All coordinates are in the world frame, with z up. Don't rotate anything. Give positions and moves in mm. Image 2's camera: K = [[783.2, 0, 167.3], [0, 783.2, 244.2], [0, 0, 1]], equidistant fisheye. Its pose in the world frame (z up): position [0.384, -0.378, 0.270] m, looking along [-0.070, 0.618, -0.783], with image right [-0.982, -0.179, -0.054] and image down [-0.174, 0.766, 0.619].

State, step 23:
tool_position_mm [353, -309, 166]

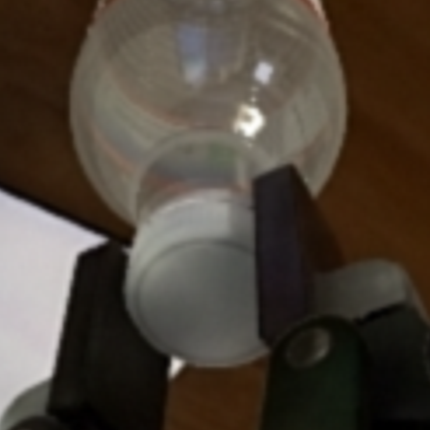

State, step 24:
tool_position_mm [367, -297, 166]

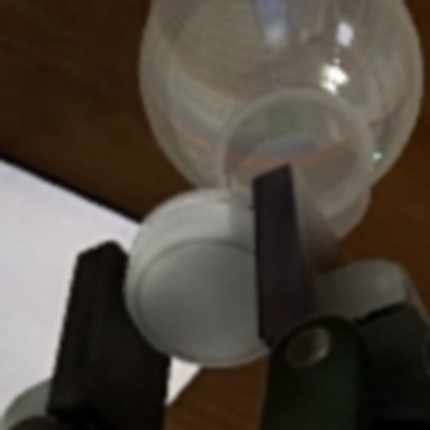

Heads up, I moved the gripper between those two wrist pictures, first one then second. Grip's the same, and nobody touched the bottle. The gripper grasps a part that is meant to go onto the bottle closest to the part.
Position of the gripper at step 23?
[353, -309, 166]
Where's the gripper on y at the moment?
-297
